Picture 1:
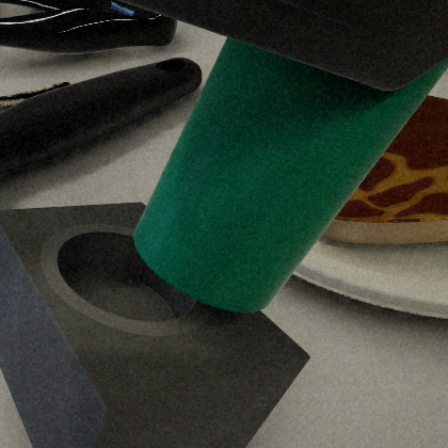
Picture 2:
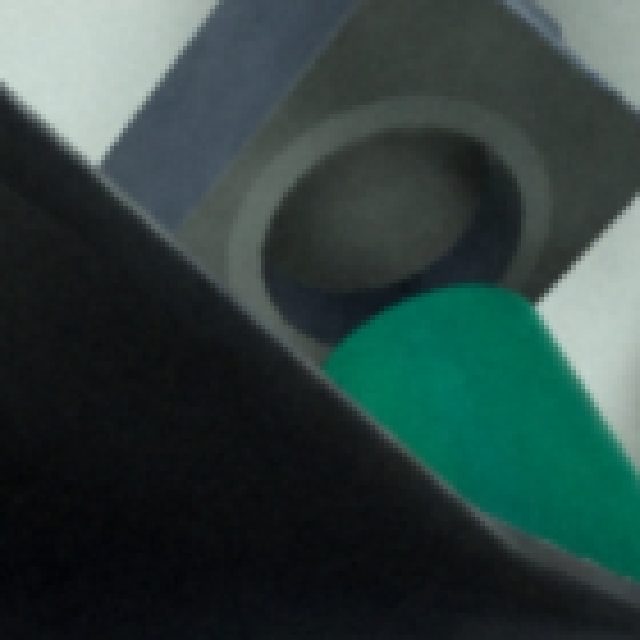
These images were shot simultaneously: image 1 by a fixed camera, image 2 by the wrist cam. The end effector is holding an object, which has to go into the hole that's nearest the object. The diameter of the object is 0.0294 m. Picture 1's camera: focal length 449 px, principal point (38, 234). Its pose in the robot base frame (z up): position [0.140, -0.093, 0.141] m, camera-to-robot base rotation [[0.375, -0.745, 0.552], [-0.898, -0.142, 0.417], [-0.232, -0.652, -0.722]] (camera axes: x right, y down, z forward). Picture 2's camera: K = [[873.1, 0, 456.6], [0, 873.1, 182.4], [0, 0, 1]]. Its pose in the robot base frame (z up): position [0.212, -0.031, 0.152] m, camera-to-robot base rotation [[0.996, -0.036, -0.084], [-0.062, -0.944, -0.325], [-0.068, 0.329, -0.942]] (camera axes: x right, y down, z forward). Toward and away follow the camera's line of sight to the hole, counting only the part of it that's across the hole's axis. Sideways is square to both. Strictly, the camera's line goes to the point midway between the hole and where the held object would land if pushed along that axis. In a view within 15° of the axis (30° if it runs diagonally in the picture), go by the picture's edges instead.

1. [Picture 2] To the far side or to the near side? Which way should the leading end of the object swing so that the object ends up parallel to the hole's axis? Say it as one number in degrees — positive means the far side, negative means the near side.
+6

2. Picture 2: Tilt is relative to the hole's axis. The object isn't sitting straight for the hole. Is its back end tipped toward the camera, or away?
Away

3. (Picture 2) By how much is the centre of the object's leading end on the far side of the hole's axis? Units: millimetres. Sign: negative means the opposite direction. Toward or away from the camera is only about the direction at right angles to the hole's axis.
+13.0

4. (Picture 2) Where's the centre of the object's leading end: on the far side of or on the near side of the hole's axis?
Far side

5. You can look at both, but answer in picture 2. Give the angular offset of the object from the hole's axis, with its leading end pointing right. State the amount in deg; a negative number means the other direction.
0
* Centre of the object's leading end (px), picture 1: (200, 262)
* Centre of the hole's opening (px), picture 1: (126, 271)
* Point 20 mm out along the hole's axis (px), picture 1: (154, 191)
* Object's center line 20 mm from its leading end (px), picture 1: (251, 176)
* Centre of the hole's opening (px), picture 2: (398, 246)
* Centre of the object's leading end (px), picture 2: (429, 376)
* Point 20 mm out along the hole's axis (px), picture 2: (457, 365)
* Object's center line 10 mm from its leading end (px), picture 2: (462, 445)
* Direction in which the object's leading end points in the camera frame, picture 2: [-0.37, -0.59, 0.71]
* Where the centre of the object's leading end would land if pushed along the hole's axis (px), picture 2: (409, 330)
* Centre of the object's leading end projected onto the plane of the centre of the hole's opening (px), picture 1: (186, 292)
